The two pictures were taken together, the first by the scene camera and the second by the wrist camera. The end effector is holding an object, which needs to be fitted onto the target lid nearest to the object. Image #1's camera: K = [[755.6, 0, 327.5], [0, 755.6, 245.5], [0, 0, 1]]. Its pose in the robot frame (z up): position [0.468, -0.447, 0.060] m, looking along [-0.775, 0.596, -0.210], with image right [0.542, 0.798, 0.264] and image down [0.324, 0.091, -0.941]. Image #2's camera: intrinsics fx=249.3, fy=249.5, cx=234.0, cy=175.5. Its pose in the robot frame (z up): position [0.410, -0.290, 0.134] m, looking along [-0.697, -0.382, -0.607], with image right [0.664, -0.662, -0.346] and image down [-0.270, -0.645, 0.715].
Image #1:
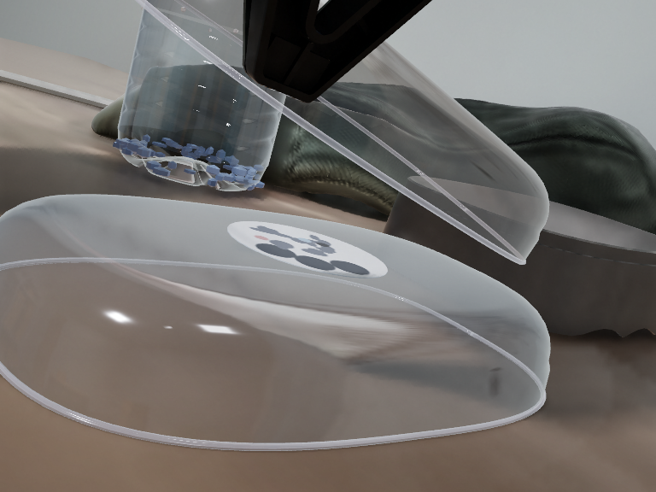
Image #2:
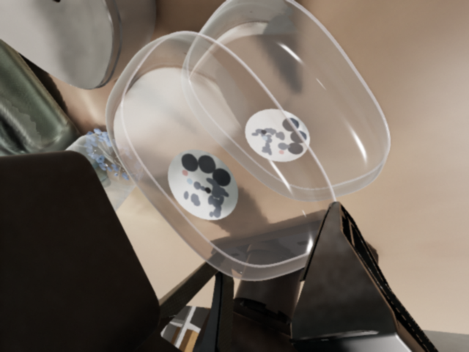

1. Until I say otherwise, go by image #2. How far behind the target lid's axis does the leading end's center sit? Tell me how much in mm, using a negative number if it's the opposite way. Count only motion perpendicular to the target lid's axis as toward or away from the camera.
13.0
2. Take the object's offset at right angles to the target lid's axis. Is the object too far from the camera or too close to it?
Too far from the camera, by 13.0 mm.
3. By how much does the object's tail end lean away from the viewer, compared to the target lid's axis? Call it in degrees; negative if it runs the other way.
-20
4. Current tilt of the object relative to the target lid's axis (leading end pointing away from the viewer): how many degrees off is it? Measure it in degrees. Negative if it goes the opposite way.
20
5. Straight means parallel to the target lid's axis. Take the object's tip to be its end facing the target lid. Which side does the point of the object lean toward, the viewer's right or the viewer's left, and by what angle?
The viewer's right, 8°
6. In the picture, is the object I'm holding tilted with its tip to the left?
No
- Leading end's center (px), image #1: (329, 121)
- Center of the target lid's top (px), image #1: (307, 247)
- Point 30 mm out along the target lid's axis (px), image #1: (342, 119)
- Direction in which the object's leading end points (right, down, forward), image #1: [-0.59, 0.78, 0.19]
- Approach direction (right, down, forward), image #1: [-0.26, 0.94, 0.21]
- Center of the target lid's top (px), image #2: (276, 138)
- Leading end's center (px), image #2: (220, 168)
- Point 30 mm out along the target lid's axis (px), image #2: (261, 174)
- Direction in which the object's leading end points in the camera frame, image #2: [0.37, -0.42, 0.83]
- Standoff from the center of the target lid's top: 27.7 mm
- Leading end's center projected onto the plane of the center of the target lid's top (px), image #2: (237, 137)
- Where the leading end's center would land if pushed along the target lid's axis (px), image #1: (301, 224)
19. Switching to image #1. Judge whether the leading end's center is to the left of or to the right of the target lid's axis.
Left
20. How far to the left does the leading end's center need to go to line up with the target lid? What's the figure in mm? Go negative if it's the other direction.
-2.9
